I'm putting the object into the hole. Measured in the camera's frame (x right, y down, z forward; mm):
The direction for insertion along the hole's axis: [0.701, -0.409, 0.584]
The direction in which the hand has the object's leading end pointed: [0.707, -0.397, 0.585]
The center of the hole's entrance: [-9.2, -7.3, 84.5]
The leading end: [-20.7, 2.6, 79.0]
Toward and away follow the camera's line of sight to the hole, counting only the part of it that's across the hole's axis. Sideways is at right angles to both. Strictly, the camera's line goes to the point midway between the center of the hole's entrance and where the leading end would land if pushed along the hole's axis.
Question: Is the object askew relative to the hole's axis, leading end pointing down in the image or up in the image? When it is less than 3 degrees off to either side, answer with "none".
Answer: none

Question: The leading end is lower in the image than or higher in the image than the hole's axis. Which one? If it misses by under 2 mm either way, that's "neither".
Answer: lower

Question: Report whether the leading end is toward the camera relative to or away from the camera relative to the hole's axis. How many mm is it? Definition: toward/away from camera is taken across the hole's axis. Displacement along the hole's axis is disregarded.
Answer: 3.9 mm away
